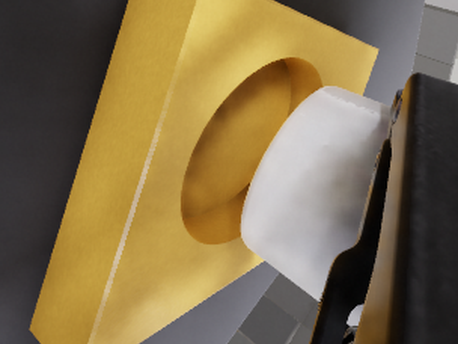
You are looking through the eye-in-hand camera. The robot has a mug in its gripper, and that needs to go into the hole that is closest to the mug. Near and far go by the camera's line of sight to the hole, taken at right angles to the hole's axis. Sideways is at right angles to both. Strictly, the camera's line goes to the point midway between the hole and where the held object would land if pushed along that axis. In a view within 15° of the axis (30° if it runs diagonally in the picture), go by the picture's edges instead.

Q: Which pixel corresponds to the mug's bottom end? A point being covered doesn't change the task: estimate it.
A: [296, 161]
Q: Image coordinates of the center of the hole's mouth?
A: [267, 149]
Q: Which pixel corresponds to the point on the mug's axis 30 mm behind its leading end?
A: [361, 196]
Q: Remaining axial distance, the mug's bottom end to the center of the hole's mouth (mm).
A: 6.2 mm
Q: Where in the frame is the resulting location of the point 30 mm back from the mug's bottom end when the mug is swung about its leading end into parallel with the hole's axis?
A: [359, 195]
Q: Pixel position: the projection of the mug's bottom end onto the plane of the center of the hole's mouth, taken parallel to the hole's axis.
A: [284, 155]
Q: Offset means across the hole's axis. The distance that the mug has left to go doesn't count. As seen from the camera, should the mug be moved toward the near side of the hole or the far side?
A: near
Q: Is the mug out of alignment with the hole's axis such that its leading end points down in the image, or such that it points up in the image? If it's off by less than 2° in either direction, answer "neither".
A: neither
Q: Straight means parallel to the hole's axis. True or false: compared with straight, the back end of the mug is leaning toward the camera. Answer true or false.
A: false
